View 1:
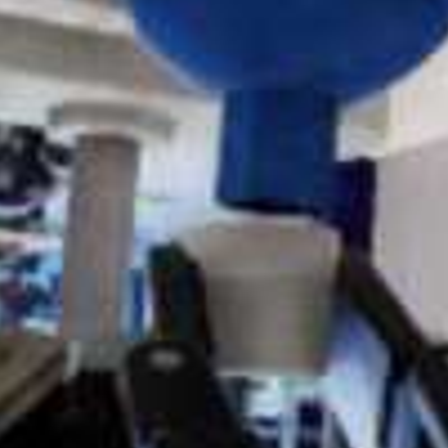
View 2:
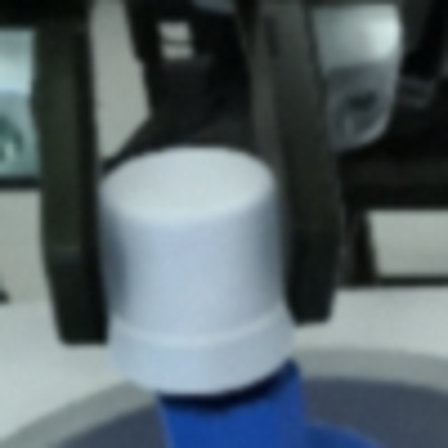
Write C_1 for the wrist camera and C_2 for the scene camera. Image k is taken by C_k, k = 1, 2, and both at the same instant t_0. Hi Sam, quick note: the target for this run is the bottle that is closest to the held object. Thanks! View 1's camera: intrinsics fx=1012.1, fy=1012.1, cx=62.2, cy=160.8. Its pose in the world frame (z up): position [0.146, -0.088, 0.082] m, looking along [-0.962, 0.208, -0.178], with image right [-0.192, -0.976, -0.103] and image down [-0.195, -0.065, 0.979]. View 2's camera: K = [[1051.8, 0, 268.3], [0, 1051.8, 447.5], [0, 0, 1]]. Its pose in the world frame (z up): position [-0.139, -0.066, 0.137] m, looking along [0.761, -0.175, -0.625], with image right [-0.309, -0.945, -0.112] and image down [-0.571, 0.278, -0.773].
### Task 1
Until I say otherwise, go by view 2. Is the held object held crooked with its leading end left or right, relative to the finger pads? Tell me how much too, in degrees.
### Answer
1 degree right
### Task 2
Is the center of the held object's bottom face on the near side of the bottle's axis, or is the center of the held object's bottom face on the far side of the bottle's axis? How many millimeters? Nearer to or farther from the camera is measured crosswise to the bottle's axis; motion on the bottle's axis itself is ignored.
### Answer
1.6 mm to the far side
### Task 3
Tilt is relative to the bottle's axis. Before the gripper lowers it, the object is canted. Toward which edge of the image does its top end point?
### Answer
Right
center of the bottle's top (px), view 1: (272, 208)
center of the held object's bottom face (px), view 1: (258, 232)
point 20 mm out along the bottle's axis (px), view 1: (264, 329)
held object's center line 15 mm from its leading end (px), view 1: (259, 325)
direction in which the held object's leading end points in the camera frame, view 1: [0.03, -0.98, 0.19]
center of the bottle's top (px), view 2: (224, 372)
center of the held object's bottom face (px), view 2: (201, 341)
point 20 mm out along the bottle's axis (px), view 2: (202, 239)
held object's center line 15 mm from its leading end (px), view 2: (192, 239)
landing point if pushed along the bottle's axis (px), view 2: (206, 369)
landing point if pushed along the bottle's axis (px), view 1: (260, 205)
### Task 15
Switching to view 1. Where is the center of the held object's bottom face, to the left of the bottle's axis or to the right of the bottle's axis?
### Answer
left
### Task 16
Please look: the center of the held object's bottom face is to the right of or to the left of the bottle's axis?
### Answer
left
